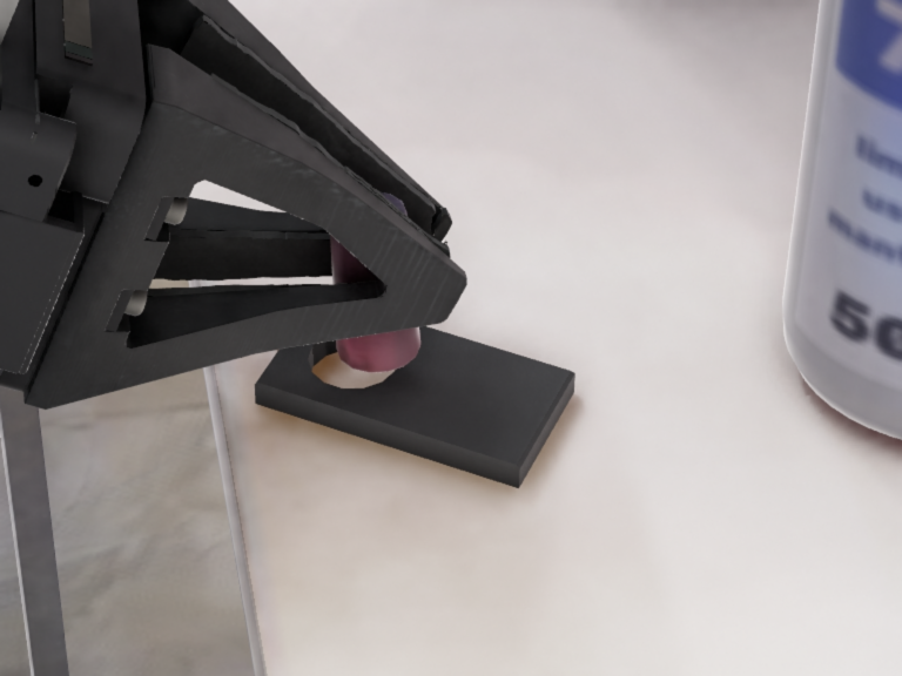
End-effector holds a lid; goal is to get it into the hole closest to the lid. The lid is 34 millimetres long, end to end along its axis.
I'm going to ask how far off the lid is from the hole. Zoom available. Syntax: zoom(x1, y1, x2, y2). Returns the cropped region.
zoom(260, 230, 500, 470)
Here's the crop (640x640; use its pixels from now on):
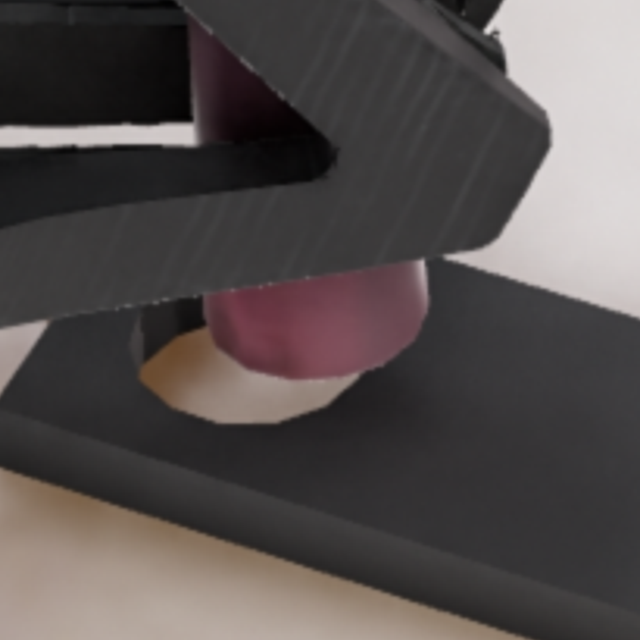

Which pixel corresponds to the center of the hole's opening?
(249, 342)

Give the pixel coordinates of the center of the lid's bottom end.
(317, 323)

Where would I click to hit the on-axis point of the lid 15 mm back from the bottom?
(304, 157)

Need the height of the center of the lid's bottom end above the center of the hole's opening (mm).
7.4 mm

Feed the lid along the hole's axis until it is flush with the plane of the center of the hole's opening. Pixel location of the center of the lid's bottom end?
(317, 394)

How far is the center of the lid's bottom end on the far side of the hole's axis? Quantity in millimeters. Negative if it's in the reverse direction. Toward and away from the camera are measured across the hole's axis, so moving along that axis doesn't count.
-5.7

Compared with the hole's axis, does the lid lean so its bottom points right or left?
right

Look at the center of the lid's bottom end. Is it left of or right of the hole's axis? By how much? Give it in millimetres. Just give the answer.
right, 5.1 mm

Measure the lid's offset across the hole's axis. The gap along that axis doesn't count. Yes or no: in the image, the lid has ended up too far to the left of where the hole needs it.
No

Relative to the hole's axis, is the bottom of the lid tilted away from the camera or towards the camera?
towards

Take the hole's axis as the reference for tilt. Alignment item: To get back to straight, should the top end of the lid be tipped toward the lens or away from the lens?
The top end should be tipped 7° toward the lens.
